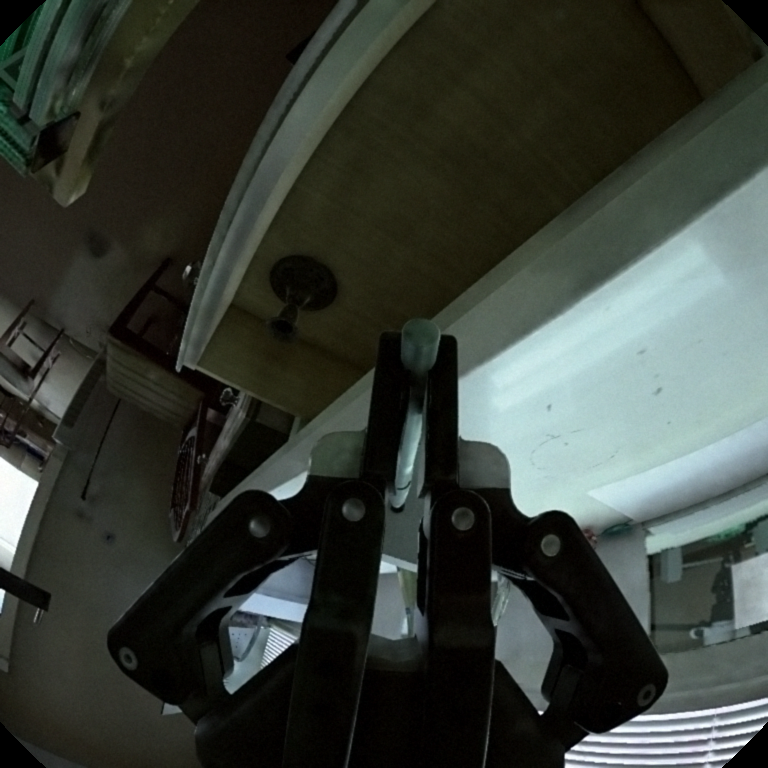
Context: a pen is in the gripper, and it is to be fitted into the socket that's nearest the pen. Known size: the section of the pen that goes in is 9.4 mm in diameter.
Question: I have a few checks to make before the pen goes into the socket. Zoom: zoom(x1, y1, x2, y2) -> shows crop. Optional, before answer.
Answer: zoom(360, 450, 460, 550)
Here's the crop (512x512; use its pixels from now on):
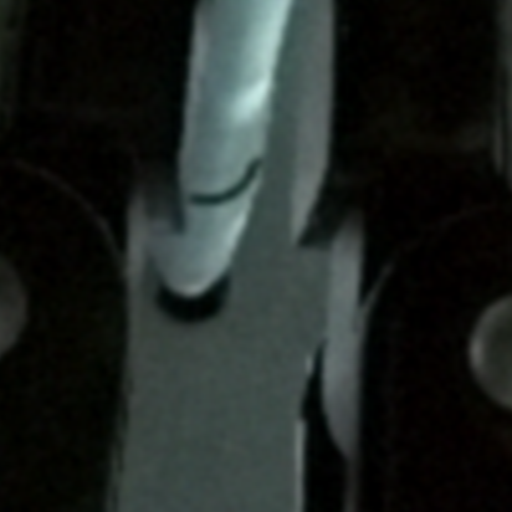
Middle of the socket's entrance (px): [190, 285]
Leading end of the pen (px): [188, 270]
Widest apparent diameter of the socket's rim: 81 px
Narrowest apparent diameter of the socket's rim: 76 px
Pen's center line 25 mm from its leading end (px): [196, 219]
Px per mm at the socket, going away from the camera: 7.3
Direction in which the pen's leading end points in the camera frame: [0.00, 0.53, 0.85]
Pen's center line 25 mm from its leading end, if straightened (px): [199, 203]
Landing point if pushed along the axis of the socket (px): [182, 305]
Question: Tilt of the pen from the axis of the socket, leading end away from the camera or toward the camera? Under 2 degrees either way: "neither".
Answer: Away
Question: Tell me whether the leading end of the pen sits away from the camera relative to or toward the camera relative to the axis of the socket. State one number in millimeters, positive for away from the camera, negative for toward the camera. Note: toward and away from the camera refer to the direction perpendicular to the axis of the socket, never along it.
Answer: -2.9
